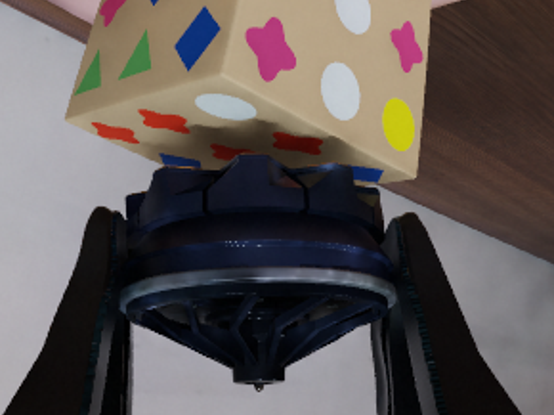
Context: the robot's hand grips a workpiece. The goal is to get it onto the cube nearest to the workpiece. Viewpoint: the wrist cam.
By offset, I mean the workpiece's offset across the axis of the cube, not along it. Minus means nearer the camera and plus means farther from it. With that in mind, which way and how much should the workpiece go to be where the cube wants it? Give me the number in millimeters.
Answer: +7.9 mm
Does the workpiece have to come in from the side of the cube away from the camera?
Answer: No
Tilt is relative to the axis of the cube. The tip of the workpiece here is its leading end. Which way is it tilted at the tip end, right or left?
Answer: left
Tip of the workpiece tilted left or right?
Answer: Left
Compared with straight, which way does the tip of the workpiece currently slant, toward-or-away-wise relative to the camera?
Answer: Away from the camera
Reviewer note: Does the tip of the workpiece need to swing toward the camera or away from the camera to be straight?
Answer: The tip needs to swing 6.1° toward the camera.
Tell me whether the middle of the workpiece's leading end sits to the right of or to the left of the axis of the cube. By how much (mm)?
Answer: 5.3 mm right
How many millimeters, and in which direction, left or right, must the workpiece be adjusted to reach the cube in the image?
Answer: 5.3 mm, left
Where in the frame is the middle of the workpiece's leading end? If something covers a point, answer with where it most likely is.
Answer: (252, 196)
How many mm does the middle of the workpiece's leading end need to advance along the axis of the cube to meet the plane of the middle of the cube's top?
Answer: 10.0 mm
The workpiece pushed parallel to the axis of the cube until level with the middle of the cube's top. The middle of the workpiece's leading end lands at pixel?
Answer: (261, 148)
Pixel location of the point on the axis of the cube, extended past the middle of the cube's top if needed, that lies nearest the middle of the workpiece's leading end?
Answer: (224, 200)
